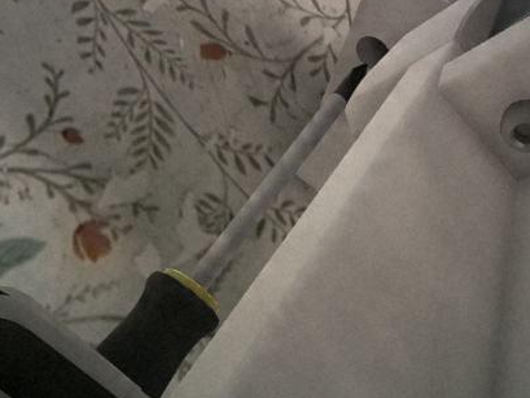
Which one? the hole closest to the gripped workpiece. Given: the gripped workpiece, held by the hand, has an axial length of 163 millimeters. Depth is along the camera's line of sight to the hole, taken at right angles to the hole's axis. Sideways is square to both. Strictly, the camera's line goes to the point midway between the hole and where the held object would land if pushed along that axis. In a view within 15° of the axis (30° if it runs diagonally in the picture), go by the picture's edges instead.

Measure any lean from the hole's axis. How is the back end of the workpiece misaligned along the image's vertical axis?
Tilted down

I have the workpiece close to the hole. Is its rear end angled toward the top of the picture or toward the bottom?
Bottom

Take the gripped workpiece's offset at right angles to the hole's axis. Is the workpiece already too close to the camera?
No

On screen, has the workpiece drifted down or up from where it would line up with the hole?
Down

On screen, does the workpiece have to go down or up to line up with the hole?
Up

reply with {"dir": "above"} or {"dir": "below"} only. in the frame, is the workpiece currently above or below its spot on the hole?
{"dir": "below"}

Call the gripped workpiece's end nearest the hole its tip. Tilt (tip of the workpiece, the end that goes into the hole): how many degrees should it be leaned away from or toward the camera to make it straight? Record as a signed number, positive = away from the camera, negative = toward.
8°

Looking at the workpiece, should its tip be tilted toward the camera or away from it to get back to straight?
away
